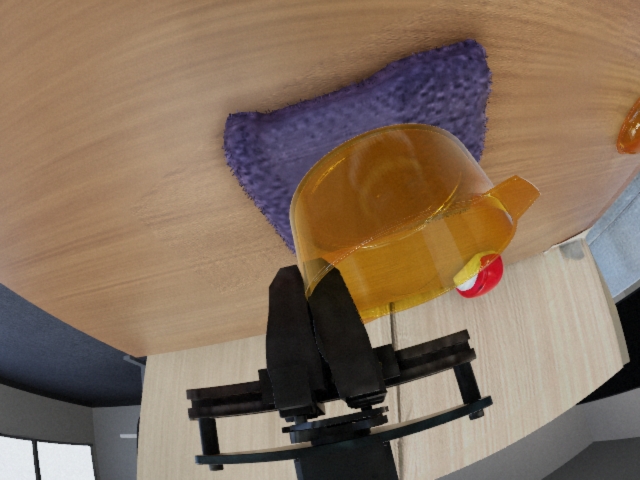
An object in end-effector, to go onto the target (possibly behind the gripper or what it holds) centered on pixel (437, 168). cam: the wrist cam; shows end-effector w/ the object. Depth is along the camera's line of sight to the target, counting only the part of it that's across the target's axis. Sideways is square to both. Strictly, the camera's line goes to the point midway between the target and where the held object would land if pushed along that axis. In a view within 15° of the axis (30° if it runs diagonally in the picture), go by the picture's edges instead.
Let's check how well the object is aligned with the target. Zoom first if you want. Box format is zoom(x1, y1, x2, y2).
zoom(240, 10, 570, 340)
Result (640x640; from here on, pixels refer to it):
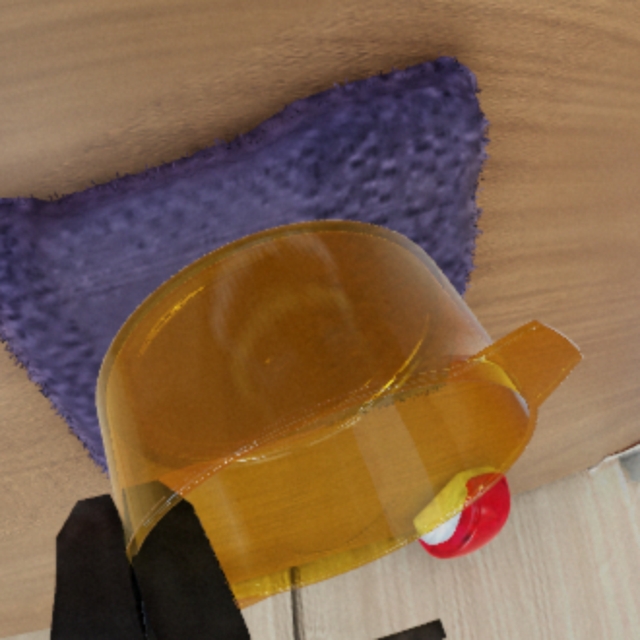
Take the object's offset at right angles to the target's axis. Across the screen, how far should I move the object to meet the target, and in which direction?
27.0 mm to the right
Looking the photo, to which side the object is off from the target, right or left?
Left
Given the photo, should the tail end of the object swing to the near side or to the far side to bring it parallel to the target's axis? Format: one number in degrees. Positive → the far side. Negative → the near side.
-1
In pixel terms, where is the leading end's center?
(276, 360)
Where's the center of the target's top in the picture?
(383, 308)
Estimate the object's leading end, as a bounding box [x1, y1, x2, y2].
[96, 215, 435, 460]
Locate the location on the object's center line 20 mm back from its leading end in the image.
(309, 435)
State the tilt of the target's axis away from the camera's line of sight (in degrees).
55
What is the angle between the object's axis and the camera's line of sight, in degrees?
56
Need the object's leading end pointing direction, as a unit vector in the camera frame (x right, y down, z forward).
[-0.24, -0.83, 0.51]
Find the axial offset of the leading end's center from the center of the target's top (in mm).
3.0
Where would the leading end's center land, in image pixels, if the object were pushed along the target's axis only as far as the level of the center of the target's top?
(271, 350)
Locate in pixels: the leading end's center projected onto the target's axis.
(389, 317)
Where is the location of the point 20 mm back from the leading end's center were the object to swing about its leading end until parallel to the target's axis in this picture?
(310, 434)
